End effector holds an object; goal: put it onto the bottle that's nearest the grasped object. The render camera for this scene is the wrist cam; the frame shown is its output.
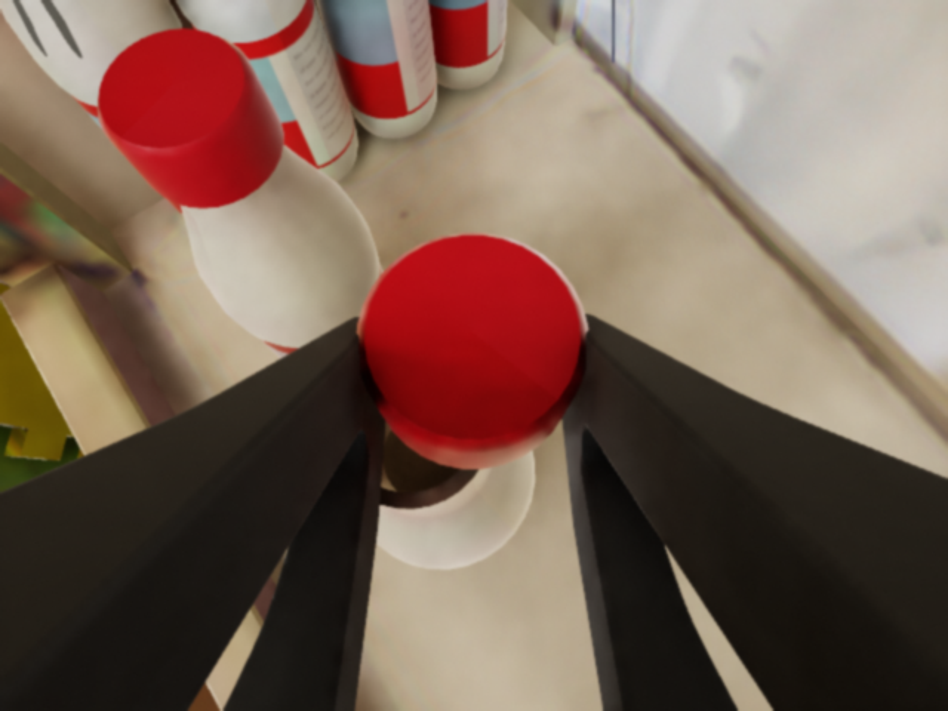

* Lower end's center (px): (473, 369)
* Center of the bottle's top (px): (410, 424)
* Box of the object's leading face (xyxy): [373, 277, 572, 469]
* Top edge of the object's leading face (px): (473, 277)
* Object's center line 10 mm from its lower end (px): (472, 344)
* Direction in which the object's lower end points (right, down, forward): [0.00, 0.29, 0.96]
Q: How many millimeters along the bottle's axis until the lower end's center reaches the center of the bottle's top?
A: Can't tell exactly from nearly end-on: about 1 to 12 mm. A side view would settle it.
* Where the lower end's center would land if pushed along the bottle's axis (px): (473, 375)
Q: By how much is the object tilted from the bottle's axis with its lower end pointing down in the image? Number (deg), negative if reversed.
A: 0
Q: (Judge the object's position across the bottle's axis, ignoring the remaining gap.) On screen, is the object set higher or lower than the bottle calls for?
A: higher
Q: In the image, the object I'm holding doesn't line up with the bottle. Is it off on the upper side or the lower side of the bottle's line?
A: upper
